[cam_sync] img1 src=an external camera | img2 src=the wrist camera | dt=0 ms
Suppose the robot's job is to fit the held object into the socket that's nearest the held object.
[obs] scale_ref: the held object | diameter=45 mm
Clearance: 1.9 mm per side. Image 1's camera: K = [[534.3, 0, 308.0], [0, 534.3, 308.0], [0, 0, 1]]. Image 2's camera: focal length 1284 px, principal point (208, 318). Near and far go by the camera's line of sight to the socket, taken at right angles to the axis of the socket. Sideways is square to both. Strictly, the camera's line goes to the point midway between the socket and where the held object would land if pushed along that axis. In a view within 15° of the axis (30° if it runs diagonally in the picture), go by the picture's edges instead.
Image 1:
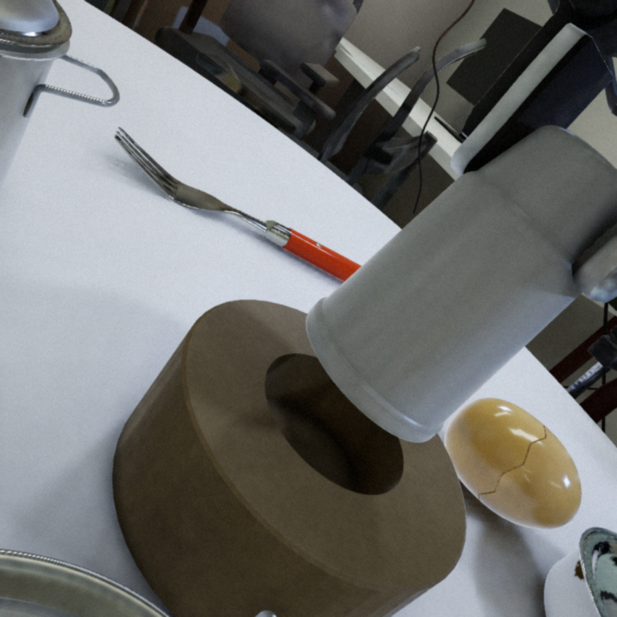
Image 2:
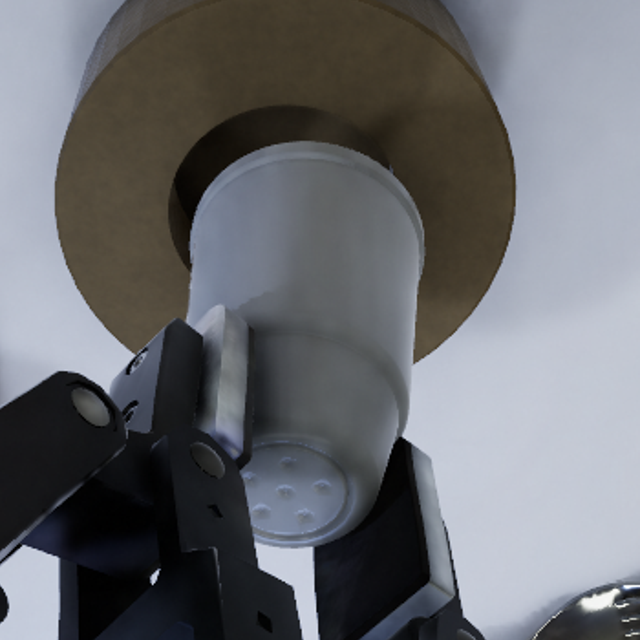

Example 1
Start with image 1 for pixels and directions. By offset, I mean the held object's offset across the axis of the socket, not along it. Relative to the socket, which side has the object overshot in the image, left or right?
Left

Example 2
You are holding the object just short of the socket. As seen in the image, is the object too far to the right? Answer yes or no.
No

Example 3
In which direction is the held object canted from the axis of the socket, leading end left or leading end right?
left

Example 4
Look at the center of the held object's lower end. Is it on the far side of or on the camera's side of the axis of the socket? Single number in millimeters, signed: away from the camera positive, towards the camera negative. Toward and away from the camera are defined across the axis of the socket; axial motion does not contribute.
-5

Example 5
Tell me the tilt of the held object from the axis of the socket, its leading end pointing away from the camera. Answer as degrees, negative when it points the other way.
-7

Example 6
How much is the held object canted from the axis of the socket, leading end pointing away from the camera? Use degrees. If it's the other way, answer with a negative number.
-7
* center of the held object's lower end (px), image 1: (368, 372)
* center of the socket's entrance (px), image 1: (337, 417)
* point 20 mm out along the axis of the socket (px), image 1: (381, 372)
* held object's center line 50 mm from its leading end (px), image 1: (518, 234)
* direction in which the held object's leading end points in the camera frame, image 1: [-0.65, 0.68, 0.34]
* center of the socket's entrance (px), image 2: (283, 214)
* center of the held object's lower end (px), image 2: (307, 240)
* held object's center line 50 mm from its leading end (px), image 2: (291, 404)
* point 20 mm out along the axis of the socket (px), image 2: (286, 259)
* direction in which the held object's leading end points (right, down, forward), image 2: [0.11, -0.59, 0.80]
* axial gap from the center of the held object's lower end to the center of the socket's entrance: 20 mm
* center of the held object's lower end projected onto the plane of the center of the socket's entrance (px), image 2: (302, 196)
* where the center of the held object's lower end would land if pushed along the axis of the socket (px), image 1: (324, 418)
